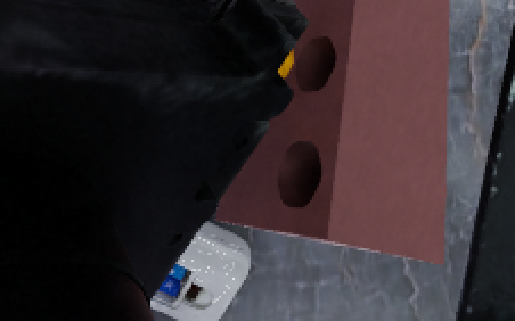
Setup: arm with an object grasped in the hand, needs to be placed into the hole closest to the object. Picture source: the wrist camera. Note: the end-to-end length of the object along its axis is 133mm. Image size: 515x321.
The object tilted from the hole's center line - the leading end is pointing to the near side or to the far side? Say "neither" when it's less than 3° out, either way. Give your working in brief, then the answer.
Leading end at [287, 66]
10 mm back along its center line: [261, 54]
If it were straight, that would be at [263, 56]
The difference has a component of 3.4 px to the far side
At about 1.86 px/mm, that's 3.4 / 1.86 = 1.8 mm
Its rear end leans asin(1.8 / 10) = 10° that way, so its leading end points to the near side
Answer: Near side

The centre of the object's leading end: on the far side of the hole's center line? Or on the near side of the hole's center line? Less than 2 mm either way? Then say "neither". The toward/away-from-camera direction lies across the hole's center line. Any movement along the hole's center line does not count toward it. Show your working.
Leading end at [287, 66], hole at [314, 63]
Gap along the axis ≈ 4.9 mm
Pushed straight in, it lands at [298, 71]
Its miss has a component of 13.0 px to the far side
Scale that way ≈ 2.03 px/mm
Offset = 13.0 / 2.03 = 6.4 mm
Answer: Far side

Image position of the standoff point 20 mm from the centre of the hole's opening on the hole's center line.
[267, 42]
